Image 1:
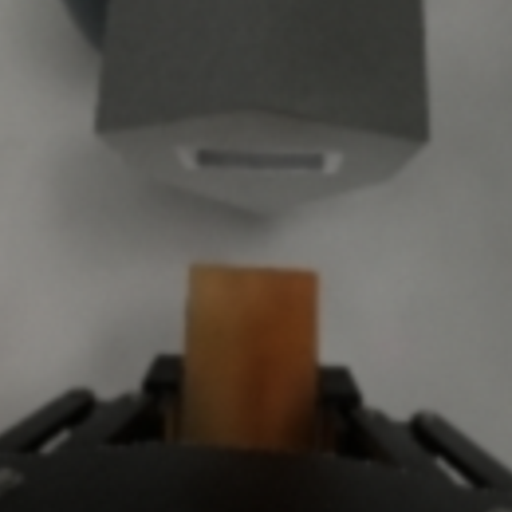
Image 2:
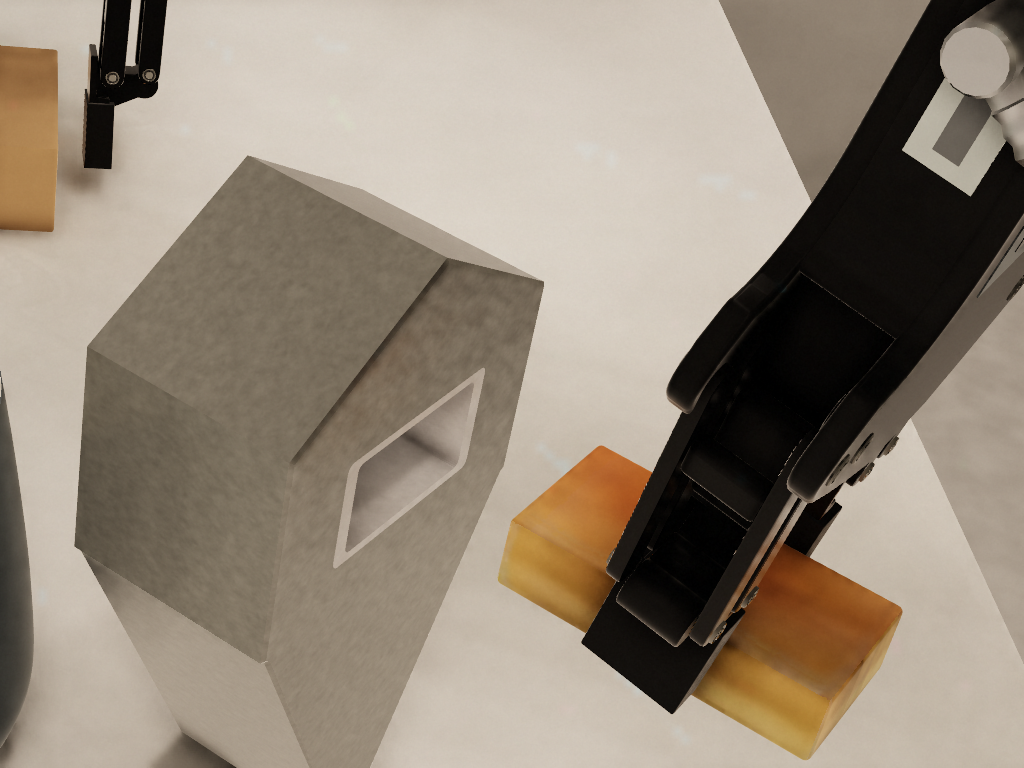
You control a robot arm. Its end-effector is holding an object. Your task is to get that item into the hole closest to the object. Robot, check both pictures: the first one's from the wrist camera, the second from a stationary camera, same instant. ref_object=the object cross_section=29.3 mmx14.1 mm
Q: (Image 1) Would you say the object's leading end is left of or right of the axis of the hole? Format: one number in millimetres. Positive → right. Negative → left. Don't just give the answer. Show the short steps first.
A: Leading end at (253,268), hole at (258,161)
Gap along the axis ≈ 27.6 mm
Pushed straight in, it lands at (257,155)
Its miss has a component of 1.1 px left
Scale that way ≈ 3.93 px/mm
Offset = 1.1 / 3.93 = 0.3 mm
Answer: -0.3

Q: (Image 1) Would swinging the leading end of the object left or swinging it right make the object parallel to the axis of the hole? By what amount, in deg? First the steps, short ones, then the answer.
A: Leading end at (253,268)
30 mm back along its center line: (249,406)
If it were straight, that would be at (249,406)
The difference has a component of 0.2 px right
At about 4.5 px/mm, that's 0.2 / 4.5 = 0.0 mm
Its rear end leans asin(0.0 / 30) = 0° that way
Answer: 0°

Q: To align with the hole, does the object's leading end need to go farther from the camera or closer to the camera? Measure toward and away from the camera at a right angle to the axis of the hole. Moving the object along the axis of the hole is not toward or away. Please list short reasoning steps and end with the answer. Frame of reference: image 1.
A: Image 1: leading end at (253,268), hole at (258,161)
Image 2: leading end at (547,510), hole at (411,465)
Let g be the gap along the axis, d the offset away from image 1's camera, and s the offset to the right in image 1
s ≈ -0.3 mm
In image 1 it looks 25.4 mm out along the axis: 0.97 g + 0.23 d = 25.4
In image 2 it looks -4.8 mm across the axis (down is positive): 0.76 d - 0.65 s = -4.8
Solving: g = 27.7 mm, d = -6.6 mm
Answer: farther

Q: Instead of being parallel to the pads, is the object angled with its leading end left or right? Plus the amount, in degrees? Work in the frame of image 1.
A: 0°
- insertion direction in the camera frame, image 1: [0.05, -0.96, 0.28]
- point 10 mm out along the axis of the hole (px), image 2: (457,491)
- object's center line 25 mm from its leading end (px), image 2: (673,581)
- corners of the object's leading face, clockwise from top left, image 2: (509,518), (600,440), (583,503), (493,583)
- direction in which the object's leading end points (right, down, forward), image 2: [-0.82, -0.44, 0.35]
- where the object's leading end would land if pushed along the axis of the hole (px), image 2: (416,437)
